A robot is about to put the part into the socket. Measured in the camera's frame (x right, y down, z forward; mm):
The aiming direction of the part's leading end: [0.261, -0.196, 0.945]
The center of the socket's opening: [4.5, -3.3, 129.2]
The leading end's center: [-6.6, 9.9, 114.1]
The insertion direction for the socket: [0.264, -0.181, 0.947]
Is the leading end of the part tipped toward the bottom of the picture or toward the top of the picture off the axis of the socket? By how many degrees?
up, 1 deg

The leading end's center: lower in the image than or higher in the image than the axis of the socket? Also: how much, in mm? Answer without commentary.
lower, 10.1 mm

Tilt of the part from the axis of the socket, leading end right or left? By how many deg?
0 deg

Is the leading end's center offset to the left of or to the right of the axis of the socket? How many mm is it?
left, 6.1 mm
